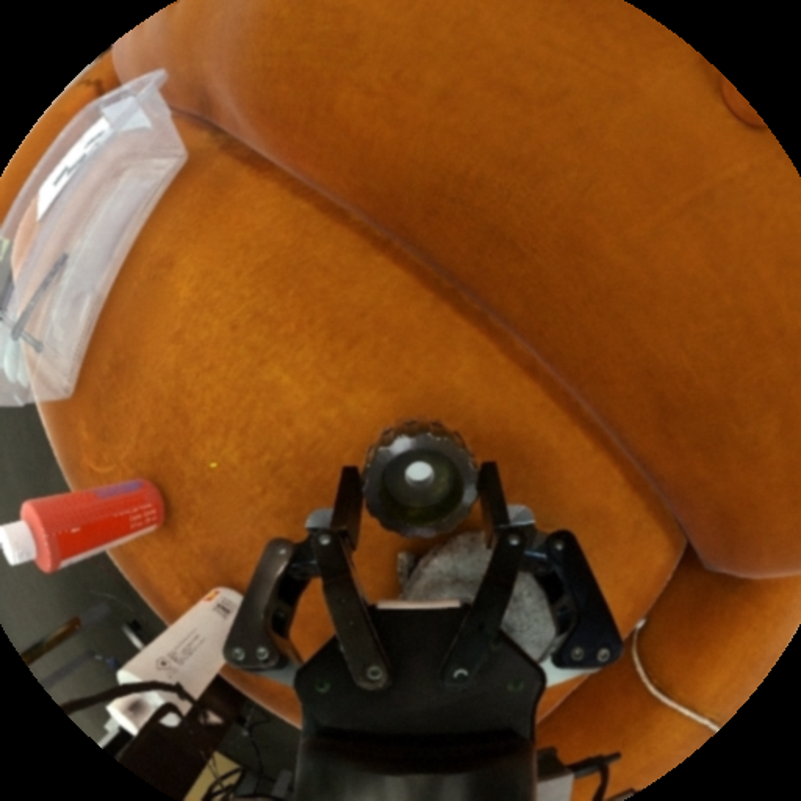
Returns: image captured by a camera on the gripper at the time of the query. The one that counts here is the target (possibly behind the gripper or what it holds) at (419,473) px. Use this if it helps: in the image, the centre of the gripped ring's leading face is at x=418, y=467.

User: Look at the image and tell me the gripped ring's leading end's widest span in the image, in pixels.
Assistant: 107
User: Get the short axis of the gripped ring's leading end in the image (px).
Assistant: 100
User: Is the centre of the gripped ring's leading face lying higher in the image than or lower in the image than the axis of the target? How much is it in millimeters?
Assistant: 5 mm higher
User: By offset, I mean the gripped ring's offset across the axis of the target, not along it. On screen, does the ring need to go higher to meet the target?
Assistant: No
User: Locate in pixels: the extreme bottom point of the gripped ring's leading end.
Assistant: x=417, y=514
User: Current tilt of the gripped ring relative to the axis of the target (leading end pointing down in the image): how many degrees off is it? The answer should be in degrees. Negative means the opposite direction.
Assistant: -10
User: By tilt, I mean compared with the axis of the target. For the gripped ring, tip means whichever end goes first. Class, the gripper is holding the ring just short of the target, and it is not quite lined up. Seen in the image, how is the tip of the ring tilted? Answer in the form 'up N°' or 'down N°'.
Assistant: up 10°
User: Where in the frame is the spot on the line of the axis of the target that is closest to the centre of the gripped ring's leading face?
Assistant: x=420, y=475
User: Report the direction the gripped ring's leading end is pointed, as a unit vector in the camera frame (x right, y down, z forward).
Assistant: [0.02, -0.14, 0.99]
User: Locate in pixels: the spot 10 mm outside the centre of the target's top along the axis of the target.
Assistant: x=420, y=477
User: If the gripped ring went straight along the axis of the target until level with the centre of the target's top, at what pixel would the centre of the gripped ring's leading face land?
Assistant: x=418, y=465
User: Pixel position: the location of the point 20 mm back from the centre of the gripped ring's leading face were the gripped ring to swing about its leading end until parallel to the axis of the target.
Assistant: x=419, y=474
